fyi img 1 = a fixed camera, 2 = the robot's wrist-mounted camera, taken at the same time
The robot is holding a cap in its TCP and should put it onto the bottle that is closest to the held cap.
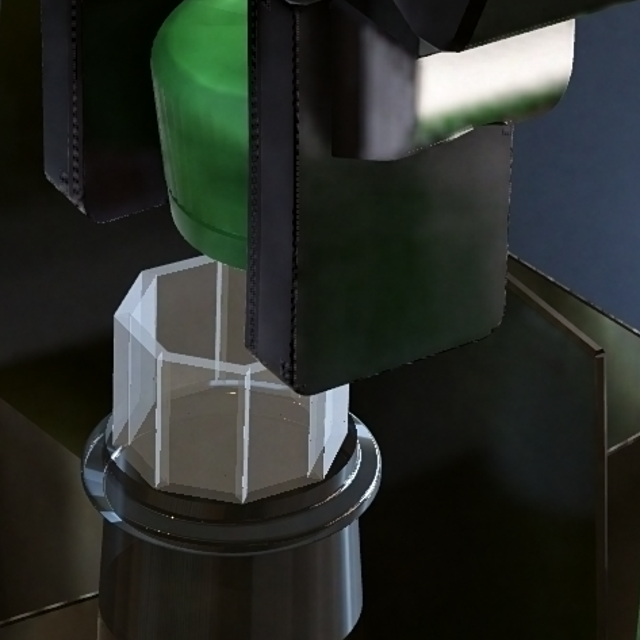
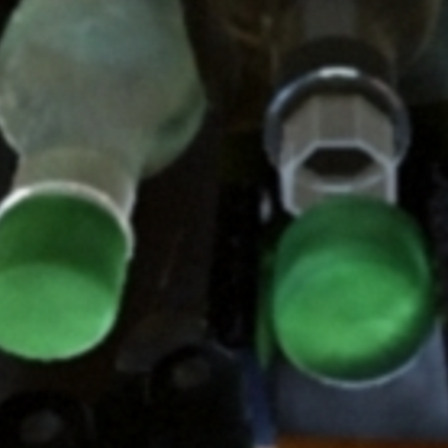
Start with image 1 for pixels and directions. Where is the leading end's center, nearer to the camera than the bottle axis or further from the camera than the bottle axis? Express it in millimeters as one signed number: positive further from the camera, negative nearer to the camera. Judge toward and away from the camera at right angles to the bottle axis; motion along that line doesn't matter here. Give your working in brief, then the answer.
Image 1: leading end at [318, 192], bottle at [234, 310]
Image 2: leading end at [352, 261], bottle at [339, 186]
Let g be the gap along the axis, d the offset away from image 1's camera, and s the offset to the right in image 1
s ≈ 7.1 mm
In image 1 it looks 10.5 mm out along the axis: 0.86 g + 0.52 d - 0.01 s = 10.5
In image 2 it looks 1.6 mm across the axis (right is positive): 0.86 d - 0.51 s = 1.6
Solving: g = 8.6 mm, d = 6.1 mm
=> 6.1
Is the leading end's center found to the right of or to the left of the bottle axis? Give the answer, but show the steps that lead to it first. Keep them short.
Leading end at [318, 192], bottle at [234, 310]
Gap along the axis ≈ 8.6 mm
Pushed straight on, it lands at [315, 277]
Its miss has a component of 80.9 px to the right
Scale that way ≈ 11.46 px/mm
Offset = 80.9 / 11.46 = 7.1 mm
=> Right
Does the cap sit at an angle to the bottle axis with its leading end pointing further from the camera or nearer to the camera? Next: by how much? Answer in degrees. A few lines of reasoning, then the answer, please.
If it were straight, the cap would be seen about 60° from end-on
It's seen about 56° from end-on
Its rear end leans 60 - 56 = 4° nearer to the camera, so its leading end points further from the camera
=> Further, 4°
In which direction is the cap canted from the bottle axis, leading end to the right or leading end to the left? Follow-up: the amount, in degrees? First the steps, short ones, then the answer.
Leading end at [318, 192]
10 mm back along its center line: [305, 96]
If it were straight, that would be at [320, 91]
The difference has a component of 15.3 px to the left
At about 11.66 px/mm, that's 15.3 / 11.66 = 1.3 mm
Its rear end leans asin(1.3 / 10) = 7° that way, so its leading end points to the right
=> Right, 7°
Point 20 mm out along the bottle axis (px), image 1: [237, 108]
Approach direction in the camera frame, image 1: [-0.06, 0.85, 0.52]
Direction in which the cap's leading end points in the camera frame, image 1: [0.07, 0.80, 0.59]
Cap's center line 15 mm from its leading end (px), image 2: [355, 315]
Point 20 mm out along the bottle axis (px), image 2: [343, 267]
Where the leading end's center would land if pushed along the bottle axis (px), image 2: [350, 228]
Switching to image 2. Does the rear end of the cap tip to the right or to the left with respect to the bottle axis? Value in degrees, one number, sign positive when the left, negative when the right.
0
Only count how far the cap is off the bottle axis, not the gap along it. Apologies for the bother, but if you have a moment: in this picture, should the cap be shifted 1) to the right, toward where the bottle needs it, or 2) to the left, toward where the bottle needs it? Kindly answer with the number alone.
2
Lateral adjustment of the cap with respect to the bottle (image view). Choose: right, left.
Left
